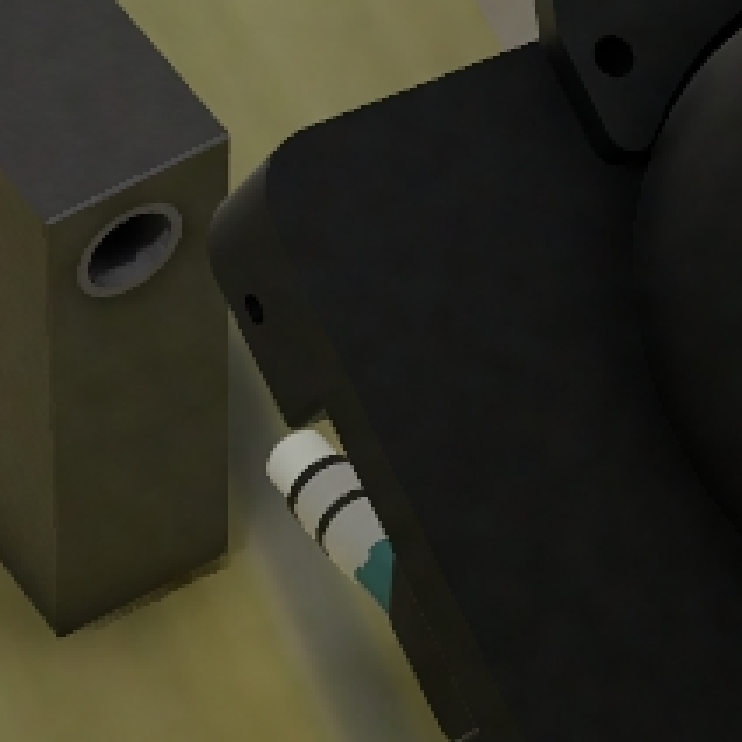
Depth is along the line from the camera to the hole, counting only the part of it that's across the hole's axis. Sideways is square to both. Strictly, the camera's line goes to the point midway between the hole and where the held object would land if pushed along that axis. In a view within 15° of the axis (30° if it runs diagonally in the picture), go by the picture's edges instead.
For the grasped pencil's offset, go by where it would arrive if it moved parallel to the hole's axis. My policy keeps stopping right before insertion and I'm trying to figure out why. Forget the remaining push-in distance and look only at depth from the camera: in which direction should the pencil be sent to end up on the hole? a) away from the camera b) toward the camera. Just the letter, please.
b
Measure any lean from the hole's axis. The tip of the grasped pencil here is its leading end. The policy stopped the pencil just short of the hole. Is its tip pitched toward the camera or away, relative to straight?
Its tip is pitched away from the camera.
